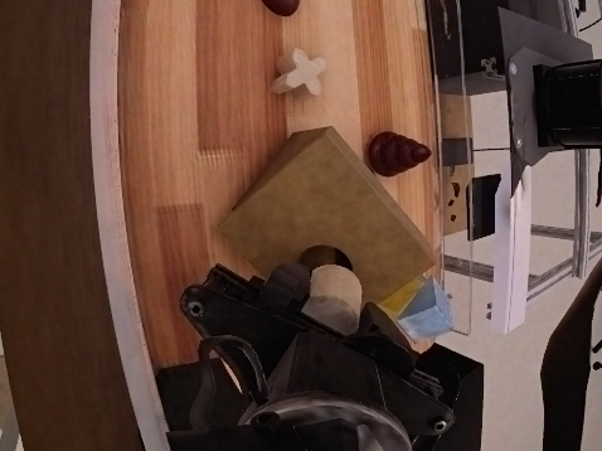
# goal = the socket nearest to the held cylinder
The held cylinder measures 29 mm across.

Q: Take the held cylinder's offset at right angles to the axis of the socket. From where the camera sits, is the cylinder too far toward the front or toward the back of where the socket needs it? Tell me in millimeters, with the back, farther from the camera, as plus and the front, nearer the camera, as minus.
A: +1.7 mm
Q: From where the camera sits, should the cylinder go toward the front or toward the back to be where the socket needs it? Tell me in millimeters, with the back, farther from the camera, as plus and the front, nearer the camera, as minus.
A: -1.7 mm
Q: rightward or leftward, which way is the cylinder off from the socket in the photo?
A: rightward
